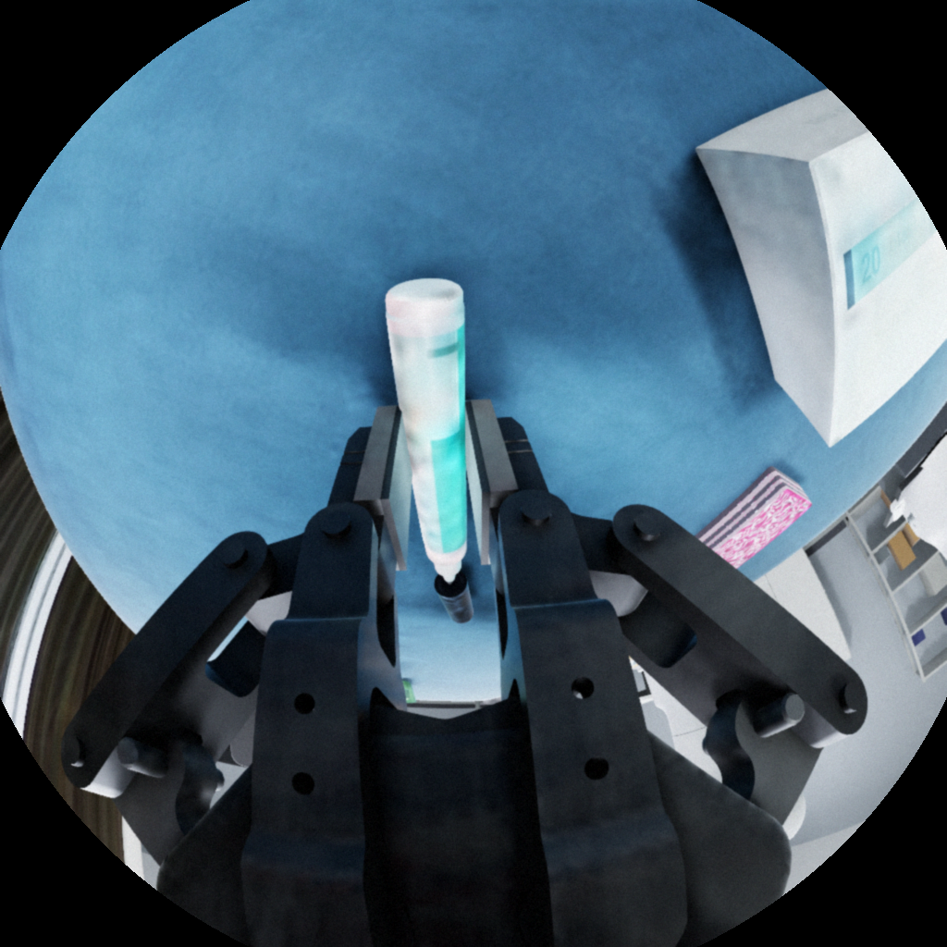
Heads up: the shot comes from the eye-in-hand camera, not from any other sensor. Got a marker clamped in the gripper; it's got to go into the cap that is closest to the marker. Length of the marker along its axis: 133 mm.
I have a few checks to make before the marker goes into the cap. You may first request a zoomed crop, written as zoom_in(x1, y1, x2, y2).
zoom_in(400, 530, 500, 630)
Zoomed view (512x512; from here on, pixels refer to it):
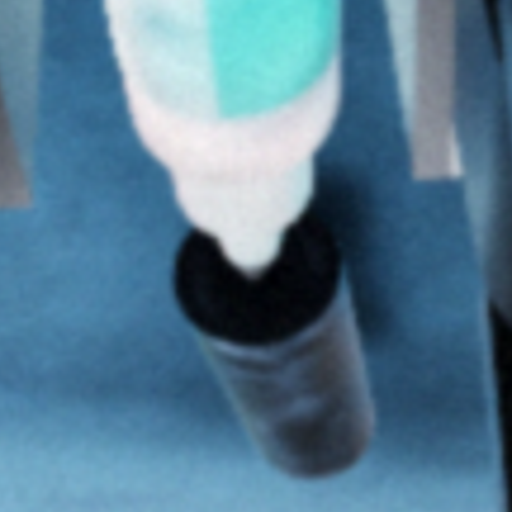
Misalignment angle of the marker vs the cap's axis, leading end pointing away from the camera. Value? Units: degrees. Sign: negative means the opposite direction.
2
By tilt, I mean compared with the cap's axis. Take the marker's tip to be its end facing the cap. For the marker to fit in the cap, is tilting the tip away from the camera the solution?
No
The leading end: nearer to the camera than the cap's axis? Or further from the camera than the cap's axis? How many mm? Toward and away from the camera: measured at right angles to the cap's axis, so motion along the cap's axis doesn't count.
Nearer, 2.3 mm
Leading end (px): [254, 269]
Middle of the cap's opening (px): [256, 269]
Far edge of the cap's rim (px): [236, 216]
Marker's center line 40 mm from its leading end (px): [228, 40]
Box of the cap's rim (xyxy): [192, 212, 321, 328]
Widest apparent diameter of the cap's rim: 131 px
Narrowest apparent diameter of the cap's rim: 114 px
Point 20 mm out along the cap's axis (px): [220, 169]
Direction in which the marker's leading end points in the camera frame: [-0.01, 0.68, 0.74]
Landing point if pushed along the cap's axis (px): [261, 290]
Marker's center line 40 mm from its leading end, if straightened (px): [171, 38]
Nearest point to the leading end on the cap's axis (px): [248, 248]
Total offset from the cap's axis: 2.3 mm
